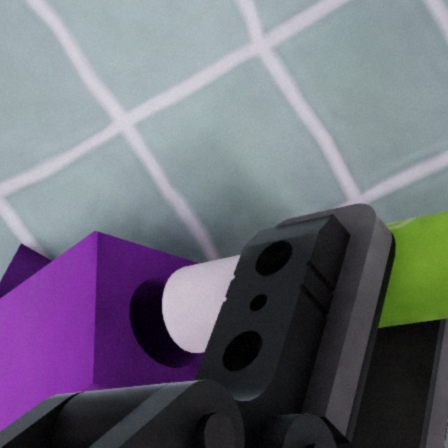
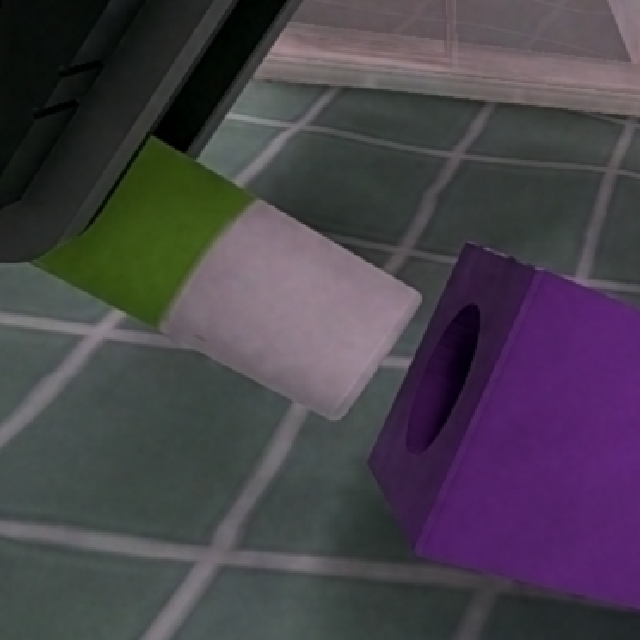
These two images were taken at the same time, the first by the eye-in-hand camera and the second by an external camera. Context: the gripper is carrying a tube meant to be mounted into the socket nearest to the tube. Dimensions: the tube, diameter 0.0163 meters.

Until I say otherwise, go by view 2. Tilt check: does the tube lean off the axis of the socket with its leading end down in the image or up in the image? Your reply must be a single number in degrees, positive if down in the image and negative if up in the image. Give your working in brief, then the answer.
Leading end at (382, 358)
20 mm back along its center line: (200, 257)
If it were straight, that would be at (178, 290)
The difference has a component of 38.5 px up in the image
At about 10.1 px/mm, that's 38.5 / 10.1 = 3.8 mm
Its tail end leans asin(3.8 / 20) = 11° that way, so its leading end points down in the image
Answer: 11
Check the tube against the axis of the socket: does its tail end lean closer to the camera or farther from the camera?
farther
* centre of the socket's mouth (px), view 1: (168, 321)
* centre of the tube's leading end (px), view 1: (189, 309)
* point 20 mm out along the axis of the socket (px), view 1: (234, 285)
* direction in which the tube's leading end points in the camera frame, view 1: [-0.78, 0.23, 0.58]
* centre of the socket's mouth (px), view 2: (442, 378)
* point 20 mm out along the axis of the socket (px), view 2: (251, 314)
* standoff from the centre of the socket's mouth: 6.7 mm
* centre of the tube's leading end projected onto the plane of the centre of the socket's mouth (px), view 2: (442, 379)
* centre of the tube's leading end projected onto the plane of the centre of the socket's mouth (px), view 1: (168, 321)
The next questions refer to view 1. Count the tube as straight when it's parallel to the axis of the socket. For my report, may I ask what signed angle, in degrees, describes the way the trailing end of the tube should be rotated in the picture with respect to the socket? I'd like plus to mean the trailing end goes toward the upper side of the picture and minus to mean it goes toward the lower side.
+14°
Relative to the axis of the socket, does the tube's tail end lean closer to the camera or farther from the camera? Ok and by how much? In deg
farther, 3°
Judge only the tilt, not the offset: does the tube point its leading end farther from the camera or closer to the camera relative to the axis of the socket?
closer
